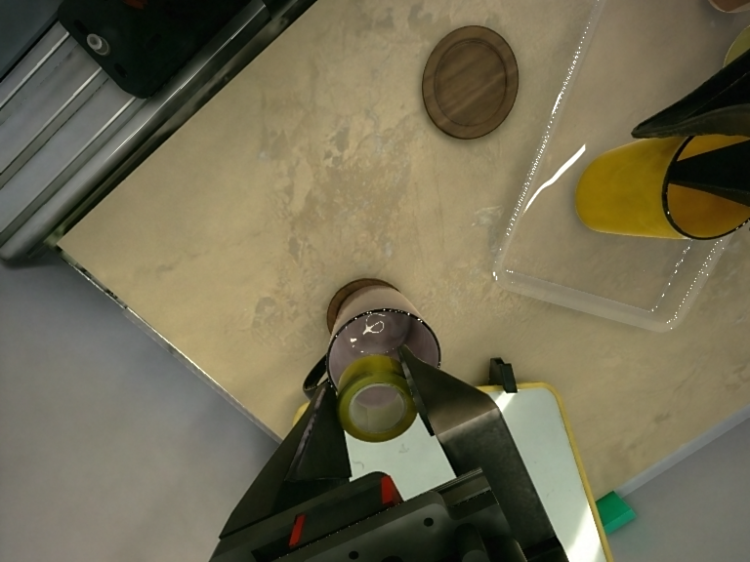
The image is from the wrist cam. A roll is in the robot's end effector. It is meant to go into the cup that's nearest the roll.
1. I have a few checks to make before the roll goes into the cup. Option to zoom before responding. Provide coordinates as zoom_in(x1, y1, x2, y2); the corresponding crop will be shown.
zoom_in(200, 220, 480, 500)
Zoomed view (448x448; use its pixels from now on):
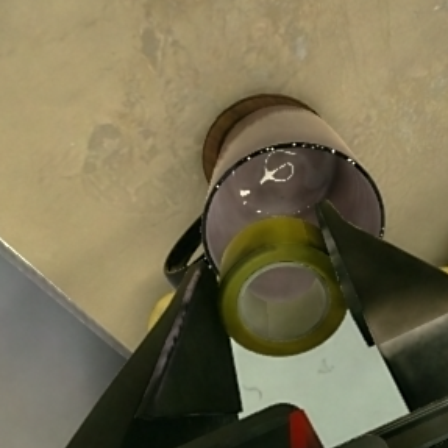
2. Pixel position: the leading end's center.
(280, 270)
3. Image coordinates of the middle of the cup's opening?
(294, 228)
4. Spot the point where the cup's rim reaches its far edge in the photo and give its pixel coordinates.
(306, 302)
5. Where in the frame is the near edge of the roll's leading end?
(271, 217)
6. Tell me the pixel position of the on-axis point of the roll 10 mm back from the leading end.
(282, 287)
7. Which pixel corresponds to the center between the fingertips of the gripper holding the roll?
(275, 262)
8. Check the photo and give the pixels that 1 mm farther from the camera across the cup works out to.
1.8
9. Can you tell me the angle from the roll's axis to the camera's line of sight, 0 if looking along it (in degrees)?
37
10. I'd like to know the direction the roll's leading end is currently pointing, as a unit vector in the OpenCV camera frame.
[-0.07, -0.24, 0.97]
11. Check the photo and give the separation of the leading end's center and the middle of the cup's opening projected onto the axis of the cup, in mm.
38
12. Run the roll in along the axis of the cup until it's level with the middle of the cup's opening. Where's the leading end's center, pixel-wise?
(274, 220)
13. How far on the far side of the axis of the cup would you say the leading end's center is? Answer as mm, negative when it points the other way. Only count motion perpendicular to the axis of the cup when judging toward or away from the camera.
-6
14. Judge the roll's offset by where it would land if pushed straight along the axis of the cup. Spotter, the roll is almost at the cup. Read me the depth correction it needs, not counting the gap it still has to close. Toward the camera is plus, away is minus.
-6 mm
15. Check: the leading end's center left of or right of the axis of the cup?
left
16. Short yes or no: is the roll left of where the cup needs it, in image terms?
Yes
